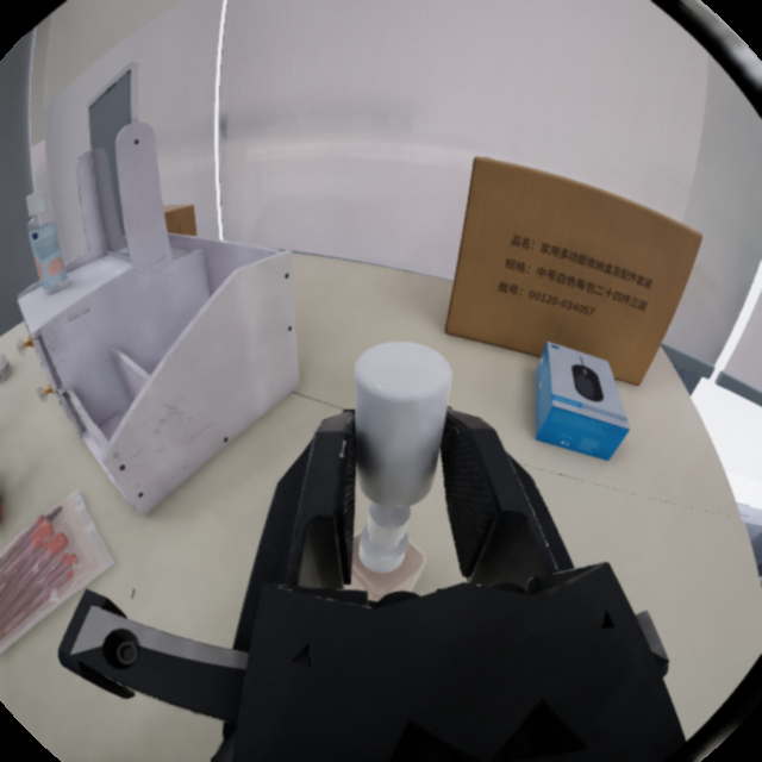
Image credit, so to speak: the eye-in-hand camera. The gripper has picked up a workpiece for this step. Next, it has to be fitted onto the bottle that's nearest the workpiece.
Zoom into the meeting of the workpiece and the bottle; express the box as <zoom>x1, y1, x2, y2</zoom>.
<zoom>310, 320, 560, 570</zoom>
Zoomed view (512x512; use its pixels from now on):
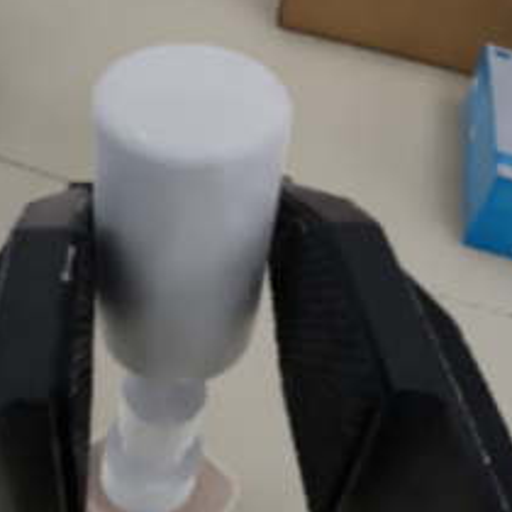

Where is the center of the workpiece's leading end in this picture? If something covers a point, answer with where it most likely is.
(176,320)

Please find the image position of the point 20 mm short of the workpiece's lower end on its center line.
(183,229)

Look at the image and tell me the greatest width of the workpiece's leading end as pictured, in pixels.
156

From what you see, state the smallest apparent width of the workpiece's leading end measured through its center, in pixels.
122

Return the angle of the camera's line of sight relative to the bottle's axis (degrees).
31.7

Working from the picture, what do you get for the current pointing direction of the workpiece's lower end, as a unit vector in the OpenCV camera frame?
[-0.02, 0.80, 0.59]

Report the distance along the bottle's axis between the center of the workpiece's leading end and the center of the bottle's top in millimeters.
16.4 mm

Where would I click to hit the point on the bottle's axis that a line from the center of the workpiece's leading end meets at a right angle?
(176,331)

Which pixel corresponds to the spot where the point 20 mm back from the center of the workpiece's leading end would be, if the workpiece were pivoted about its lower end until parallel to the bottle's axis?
(192,231)

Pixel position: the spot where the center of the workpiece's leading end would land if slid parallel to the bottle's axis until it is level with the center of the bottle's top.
(165,376)

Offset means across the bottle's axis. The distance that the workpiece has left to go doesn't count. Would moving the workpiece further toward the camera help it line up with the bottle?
Yes

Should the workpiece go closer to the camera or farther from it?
Closer

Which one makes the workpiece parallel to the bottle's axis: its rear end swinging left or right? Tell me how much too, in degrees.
3.6° right

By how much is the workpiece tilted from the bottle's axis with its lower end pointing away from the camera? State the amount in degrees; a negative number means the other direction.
-0.3
